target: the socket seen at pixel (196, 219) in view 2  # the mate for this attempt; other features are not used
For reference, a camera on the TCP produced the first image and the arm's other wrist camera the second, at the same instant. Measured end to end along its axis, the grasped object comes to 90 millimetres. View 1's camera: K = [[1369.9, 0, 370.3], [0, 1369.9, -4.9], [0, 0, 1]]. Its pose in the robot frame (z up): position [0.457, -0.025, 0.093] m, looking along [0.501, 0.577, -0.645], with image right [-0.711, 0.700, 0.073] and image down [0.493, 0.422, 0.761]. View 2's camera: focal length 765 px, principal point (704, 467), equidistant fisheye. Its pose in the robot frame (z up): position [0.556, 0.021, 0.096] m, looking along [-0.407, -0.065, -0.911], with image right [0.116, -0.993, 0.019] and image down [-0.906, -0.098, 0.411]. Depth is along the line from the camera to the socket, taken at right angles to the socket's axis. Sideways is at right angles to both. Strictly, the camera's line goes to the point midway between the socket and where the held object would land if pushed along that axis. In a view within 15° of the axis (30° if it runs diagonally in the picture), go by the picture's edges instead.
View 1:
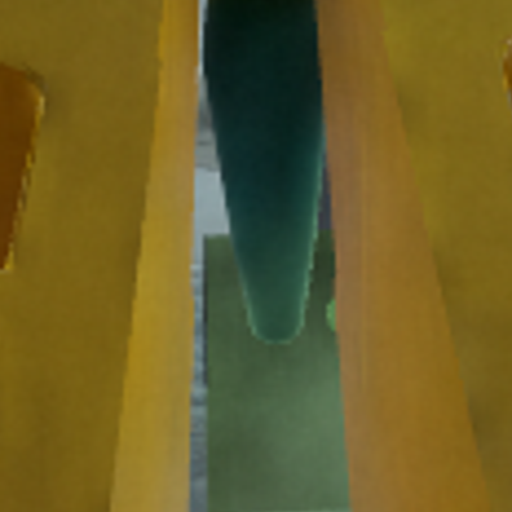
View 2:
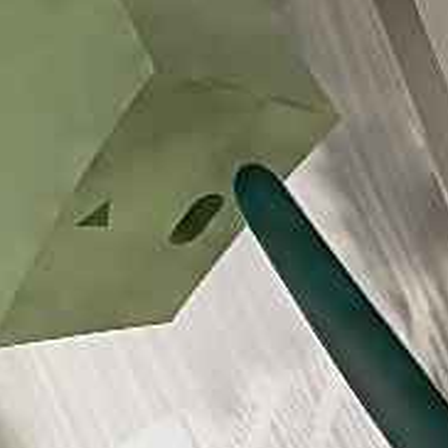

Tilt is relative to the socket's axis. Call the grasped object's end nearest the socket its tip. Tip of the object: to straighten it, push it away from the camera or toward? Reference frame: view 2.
Away
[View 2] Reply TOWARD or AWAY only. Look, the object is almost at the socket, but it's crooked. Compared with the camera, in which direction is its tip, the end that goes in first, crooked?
TOWARD
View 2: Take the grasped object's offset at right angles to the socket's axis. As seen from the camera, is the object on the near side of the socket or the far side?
near
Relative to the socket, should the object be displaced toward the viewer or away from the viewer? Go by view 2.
Away from the viewer
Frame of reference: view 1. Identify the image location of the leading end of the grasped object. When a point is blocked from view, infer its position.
(276, 330)
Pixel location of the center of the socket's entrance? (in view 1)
(364, 313)
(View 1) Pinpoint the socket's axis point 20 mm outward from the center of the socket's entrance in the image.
(373, 260)
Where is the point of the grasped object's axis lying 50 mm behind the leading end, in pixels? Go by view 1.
(267, 130)
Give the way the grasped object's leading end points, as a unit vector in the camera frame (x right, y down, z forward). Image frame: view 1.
[-0.05, 0.50, 0.87]
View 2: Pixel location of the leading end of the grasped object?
(244, 170)
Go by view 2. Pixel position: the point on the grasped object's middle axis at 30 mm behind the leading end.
(406, 405)
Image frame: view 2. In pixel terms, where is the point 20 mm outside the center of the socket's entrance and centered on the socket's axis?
(284, 363)
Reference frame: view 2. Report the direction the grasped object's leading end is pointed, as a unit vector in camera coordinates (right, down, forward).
[-0.59, -0.79, -0.17]
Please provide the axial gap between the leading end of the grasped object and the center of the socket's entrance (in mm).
2.2 mm
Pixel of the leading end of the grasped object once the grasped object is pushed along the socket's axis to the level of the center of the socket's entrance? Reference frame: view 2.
(235, 155)
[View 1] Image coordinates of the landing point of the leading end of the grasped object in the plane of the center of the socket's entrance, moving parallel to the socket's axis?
(277, 335)
